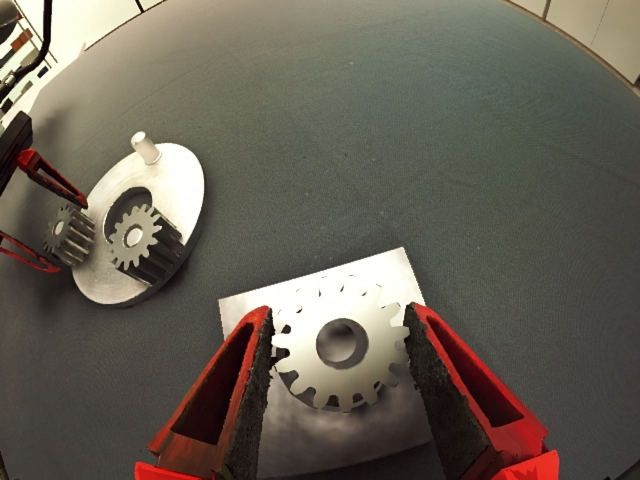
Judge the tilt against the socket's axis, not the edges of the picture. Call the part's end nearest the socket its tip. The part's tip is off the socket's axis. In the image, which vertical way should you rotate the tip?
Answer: Down
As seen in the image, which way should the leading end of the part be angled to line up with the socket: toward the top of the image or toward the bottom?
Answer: bottom
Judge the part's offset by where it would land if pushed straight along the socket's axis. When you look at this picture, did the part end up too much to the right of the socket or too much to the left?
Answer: right
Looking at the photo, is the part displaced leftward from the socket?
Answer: No
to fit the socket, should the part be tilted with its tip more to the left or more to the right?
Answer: right
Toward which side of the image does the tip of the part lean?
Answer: Left
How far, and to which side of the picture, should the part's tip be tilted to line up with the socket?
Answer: 8° to the right
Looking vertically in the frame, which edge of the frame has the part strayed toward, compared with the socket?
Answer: The top edge
